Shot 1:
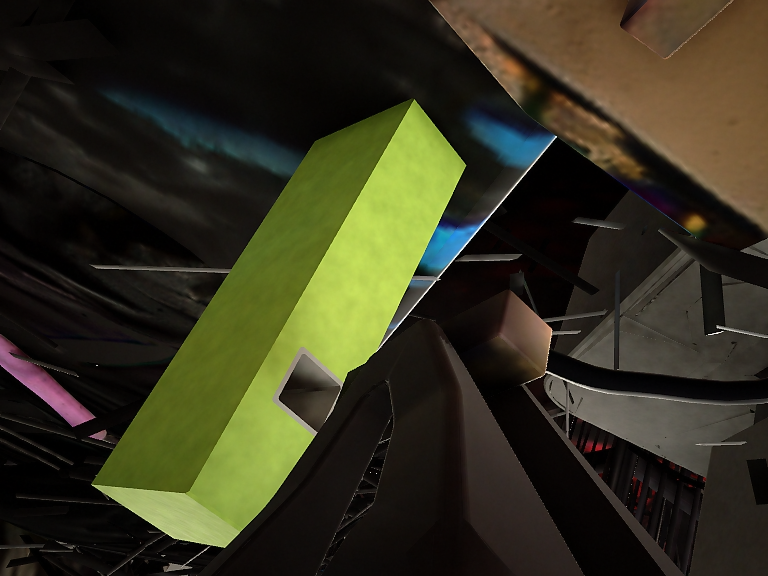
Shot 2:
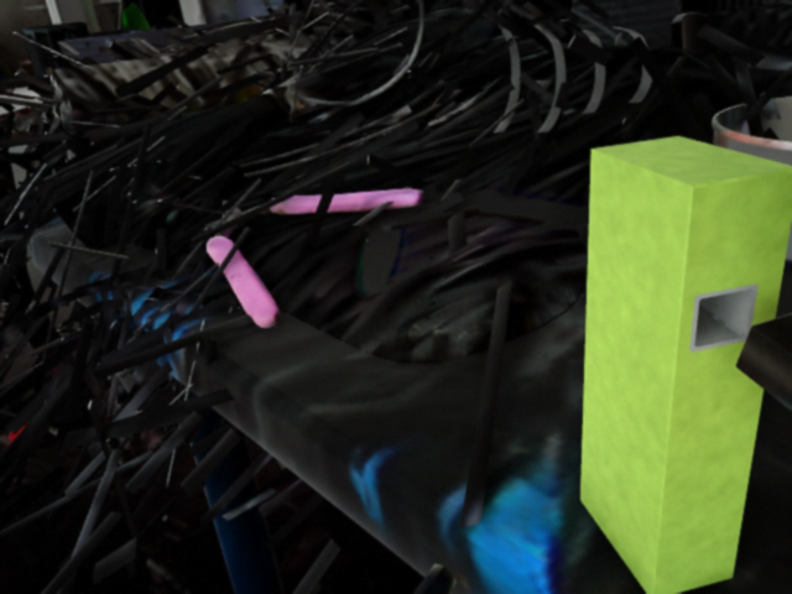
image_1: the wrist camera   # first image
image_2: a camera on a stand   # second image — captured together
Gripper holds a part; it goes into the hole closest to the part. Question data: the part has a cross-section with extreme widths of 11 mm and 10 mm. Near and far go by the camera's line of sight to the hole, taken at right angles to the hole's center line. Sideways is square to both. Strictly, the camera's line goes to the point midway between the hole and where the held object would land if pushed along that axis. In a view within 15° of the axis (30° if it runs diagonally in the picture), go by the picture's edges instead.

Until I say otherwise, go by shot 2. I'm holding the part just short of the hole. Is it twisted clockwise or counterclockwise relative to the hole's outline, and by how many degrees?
Clockwise, 2 degrees.
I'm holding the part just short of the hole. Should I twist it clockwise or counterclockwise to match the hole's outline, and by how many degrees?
Counterclockwise, 2 degrees.
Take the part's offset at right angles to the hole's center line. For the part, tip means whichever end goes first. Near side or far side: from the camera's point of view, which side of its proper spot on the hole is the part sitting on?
Near side
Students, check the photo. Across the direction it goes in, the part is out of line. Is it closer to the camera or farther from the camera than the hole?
Closer
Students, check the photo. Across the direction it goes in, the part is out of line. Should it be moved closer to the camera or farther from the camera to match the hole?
Farther
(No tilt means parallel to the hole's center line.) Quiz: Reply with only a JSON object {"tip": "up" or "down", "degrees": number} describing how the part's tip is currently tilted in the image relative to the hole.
{"tip": "up", "degrees": 4}
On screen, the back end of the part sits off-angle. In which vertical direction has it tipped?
Down
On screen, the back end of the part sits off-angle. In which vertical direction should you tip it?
Up
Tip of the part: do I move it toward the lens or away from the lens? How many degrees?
Away from the lens, 15°
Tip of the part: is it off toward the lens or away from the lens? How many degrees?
Toward the lens, 15°
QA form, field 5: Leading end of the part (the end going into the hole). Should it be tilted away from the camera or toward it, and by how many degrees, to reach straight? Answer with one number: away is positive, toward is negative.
15°
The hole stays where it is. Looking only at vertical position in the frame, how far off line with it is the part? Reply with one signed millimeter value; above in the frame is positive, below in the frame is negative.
+0.6 mm
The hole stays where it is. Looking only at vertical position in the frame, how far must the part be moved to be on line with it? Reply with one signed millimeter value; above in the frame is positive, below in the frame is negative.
-0.6 mm
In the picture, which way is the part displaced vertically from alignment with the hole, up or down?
Up
